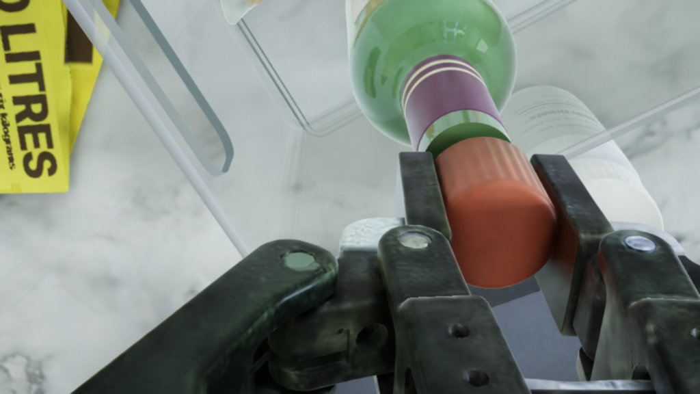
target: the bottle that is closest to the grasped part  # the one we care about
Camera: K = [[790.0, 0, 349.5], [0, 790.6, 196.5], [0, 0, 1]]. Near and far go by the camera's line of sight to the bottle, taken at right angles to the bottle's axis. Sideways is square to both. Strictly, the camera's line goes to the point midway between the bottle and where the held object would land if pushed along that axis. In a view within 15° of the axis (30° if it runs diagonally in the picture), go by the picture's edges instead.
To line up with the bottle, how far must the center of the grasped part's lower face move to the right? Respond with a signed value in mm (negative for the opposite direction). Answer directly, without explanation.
-0.5
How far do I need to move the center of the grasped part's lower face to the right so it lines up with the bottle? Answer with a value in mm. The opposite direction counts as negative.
-0.5
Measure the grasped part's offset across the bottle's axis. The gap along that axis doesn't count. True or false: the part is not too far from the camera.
False
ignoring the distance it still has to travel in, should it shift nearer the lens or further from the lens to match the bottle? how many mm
nearer the lens, 4.2 mm
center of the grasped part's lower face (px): x=479, y=188
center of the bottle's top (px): x=468, y=167
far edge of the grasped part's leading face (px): x=495, y=234
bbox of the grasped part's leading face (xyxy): [422, 136, 535, 237]
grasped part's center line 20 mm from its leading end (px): x=495, y=234
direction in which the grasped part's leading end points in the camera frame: [-0.01, -0.44, 0.90]
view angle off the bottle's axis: 25 deg
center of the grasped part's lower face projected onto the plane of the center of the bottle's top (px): x=477, y=183
